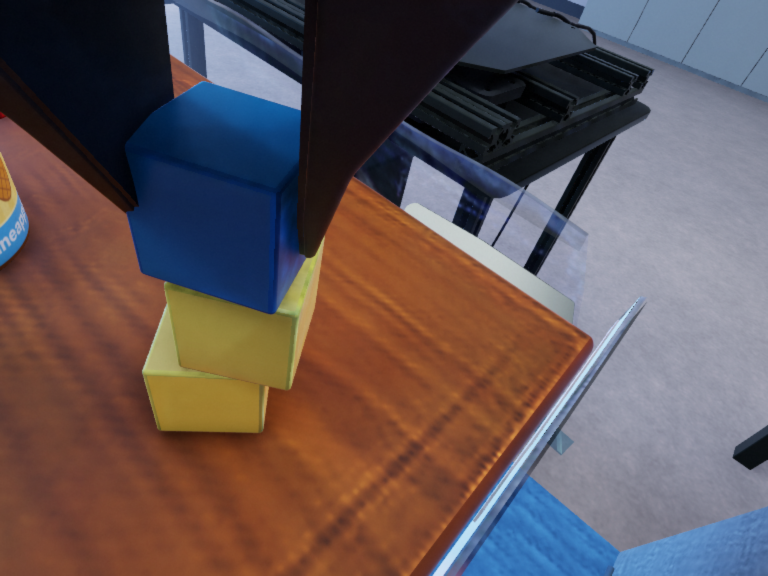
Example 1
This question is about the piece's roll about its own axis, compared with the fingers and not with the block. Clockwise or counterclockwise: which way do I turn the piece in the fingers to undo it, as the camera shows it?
counterclockwise
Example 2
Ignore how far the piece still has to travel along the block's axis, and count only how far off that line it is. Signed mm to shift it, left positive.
-2.7 mm
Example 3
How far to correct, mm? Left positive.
-2.7 mm
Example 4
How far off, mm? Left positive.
2.7 mm
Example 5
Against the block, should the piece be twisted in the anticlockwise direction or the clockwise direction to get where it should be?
anticlockwise
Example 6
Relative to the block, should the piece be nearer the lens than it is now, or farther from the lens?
Farther
